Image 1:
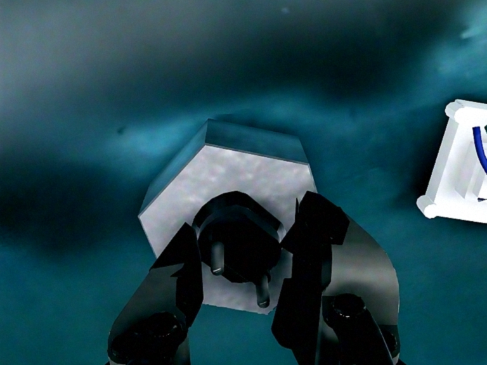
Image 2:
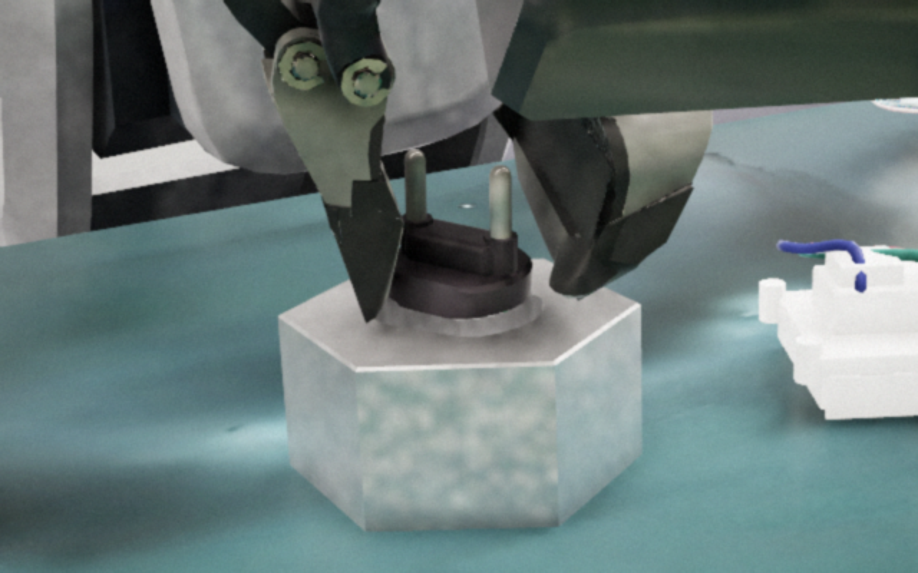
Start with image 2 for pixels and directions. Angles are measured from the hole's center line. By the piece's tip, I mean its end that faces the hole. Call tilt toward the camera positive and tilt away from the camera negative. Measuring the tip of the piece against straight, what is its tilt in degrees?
-5°

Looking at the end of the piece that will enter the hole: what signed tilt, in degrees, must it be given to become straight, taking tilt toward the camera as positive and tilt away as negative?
5°

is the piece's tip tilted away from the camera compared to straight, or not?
yes
